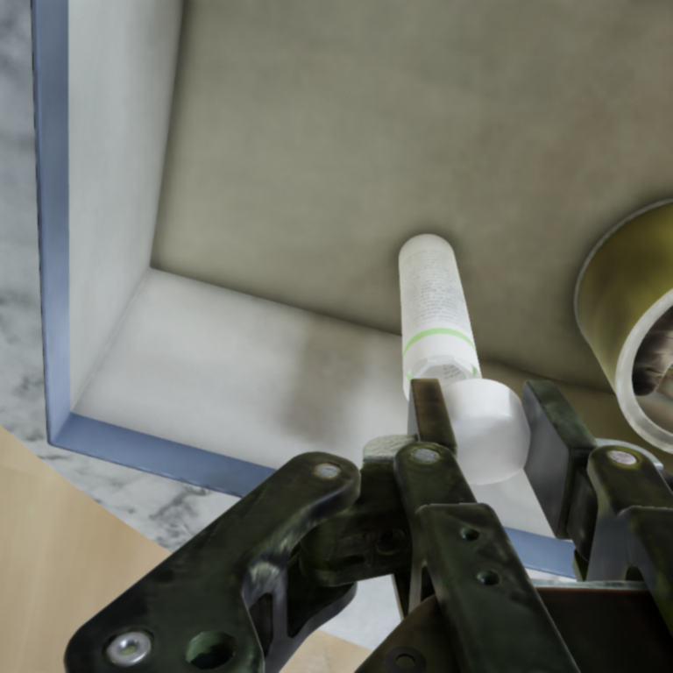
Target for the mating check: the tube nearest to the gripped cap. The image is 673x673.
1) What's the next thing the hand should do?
Move the gripped cap 7 mm to the left and 8 mm away from the viewer. Then guide it straight on.
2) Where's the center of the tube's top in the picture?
[442, 386]
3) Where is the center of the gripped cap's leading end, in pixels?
[475, 416]
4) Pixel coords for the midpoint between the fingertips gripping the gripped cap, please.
[476, 414]
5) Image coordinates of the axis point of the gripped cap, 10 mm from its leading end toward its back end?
[480, 440]
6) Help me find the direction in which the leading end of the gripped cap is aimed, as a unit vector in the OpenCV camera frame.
[0.05, -0.49, 0.87]
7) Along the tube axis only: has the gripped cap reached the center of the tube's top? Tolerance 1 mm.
No
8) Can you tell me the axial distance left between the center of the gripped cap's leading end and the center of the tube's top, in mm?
27
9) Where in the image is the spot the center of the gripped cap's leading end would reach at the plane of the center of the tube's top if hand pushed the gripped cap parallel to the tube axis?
[464, 360]
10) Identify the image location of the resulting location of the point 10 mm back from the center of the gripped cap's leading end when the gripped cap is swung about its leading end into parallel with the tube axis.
[480, 440]
